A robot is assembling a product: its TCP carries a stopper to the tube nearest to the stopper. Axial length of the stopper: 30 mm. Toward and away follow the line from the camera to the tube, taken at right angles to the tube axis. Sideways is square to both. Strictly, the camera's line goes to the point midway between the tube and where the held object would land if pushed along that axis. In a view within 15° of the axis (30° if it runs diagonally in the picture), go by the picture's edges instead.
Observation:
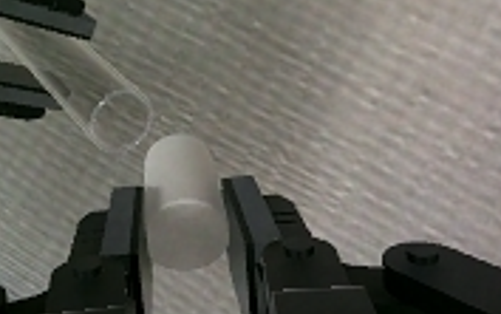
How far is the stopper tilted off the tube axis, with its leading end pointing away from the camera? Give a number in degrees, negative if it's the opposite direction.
15

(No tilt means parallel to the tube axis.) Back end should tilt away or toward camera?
away

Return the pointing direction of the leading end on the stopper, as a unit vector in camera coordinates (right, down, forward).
[-0.06, -0.47, 0.88]

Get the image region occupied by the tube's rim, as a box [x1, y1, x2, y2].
[94, 93, 149, 149]

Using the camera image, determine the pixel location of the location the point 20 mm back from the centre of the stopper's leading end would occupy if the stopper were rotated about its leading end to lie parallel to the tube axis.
(221, 201)

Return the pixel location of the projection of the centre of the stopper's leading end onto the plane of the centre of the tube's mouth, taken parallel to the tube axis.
(120, 104)

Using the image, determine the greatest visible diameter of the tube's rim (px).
61

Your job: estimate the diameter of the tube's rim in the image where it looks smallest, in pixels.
48

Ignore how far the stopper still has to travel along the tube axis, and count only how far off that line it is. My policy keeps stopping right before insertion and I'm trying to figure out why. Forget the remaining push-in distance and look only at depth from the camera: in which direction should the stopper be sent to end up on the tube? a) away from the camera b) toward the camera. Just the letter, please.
a

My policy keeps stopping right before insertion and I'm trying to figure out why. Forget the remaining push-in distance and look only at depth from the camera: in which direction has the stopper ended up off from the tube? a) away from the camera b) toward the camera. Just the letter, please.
b

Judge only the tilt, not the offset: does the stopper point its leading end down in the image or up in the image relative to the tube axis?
up

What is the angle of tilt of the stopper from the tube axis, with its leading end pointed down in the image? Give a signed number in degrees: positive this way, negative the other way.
-21

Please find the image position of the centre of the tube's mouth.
(122, 121)

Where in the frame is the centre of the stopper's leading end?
(178, 159)

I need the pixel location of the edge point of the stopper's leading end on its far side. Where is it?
(196, 181)
